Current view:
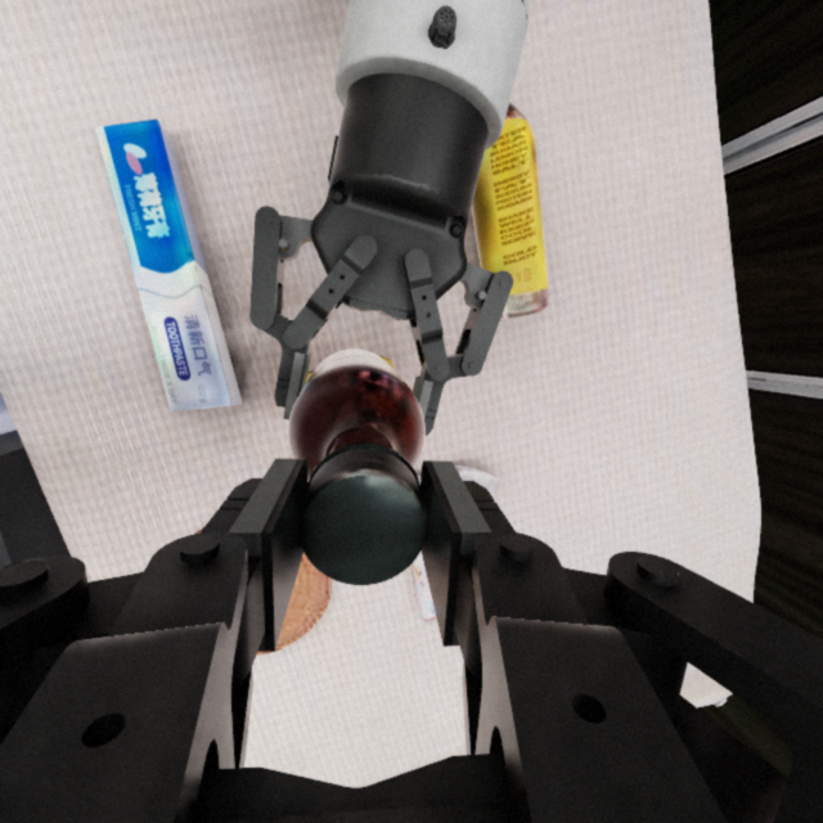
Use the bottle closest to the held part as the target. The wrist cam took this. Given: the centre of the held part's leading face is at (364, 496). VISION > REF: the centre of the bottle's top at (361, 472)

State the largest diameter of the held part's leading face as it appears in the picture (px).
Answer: 115 px
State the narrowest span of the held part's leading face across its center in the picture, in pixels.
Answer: 103 px
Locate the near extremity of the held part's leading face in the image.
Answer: (360, 442)
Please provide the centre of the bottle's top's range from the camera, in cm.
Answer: 14.5 cm
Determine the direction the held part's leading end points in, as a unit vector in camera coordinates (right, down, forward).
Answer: [-0.10, -0.28, 0.96]
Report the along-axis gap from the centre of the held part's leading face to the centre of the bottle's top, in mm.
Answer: 31 mm
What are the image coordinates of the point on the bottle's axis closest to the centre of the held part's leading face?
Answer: (363, 509)
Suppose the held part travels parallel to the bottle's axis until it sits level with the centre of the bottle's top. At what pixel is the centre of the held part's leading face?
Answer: (362, 461)
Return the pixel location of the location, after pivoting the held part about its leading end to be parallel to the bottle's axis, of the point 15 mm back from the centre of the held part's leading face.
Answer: (365, 520)
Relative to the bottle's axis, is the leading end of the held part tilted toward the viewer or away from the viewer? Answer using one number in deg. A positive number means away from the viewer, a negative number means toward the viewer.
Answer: -6
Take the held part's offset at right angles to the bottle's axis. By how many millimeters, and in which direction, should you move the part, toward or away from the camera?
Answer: 4 mm away from the camera
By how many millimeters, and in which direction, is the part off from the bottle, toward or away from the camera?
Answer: 4 mm toward the camera
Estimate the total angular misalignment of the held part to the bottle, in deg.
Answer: 6°
